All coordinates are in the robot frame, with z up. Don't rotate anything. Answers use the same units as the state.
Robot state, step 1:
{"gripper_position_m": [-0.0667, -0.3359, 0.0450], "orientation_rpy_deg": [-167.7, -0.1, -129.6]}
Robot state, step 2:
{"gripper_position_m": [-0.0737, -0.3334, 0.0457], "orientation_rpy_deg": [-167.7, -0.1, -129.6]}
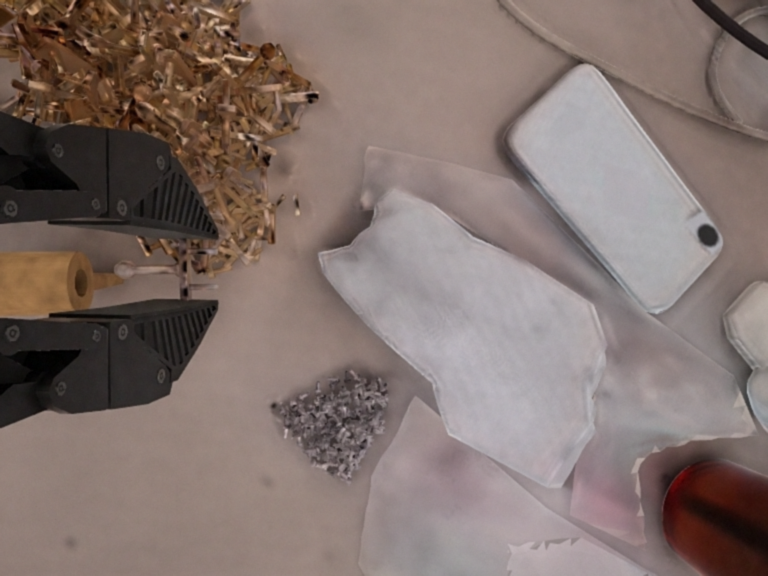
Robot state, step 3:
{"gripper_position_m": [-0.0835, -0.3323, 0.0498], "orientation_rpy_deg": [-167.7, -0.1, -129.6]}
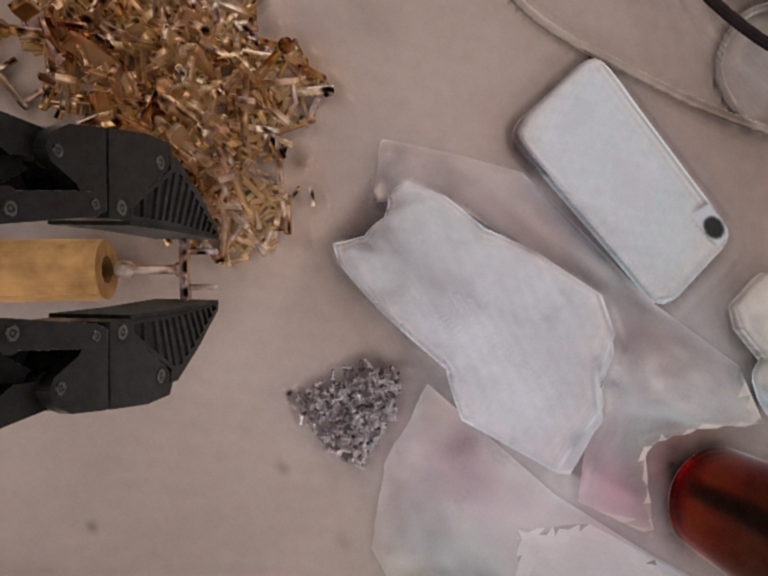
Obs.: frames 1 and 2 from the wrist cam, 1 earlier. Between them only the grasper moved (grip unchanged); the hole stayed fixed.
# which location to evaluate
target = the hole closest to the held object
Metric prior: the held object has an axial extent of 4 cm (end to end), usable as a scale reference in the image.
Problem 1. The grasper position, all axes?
[-0.0835, -0.3323, 0.0498]
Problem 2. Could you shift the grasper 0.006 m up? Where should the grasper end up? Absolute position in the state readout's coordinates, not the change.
[-0.0835, -0.3323, 0.0558]
